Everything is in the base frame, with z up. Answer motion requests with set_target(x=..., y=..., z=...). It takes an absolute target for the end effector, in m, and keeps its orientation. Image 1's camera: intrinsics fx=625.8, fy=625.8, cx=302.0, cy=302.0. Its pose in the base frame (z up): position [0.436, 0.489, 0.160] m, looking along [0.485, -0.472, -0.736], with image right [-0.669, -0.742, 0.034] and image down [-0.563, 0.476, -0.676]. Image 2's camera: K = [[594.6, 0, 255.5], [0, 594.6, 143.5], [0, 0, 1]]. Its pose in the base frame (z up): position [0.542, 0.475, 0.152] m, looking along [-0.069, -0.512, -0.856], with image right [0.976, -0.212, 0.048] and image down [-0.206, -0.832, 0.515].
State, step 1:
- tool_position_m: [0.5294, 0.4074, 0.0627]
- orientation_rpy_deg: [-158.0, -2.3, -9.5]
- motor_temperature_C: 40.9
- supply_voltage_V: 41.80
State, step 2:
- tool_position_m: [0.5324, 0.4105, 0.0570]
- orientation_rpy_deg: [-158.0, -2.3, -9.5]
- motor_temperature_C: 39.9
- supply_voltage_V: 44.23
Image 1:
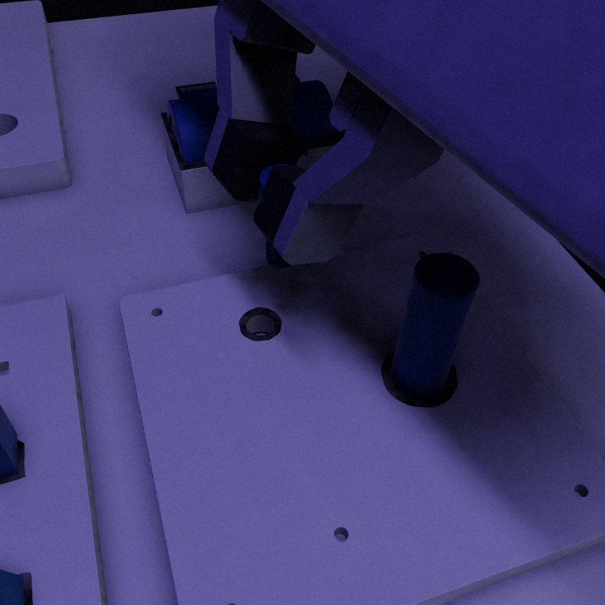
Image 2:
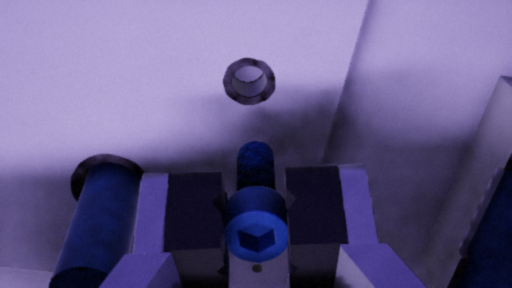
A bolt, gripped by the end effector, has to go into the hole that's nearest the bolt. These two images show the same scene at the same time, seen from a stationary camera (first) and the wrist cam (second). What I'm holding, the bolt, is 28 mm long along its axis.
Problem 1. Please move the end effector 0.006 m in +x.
set_target(x=0.5384, y=0.4105, z=0.0570)

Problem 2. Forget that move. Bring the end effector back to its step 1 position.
set_target(x=0.5294, y=0.4074, z=0.0627)

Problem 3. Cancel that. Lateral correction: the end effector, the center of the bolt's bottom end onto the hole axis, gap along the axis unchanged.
set_target(x=0.5334, y=0.4171, z=0.0570)
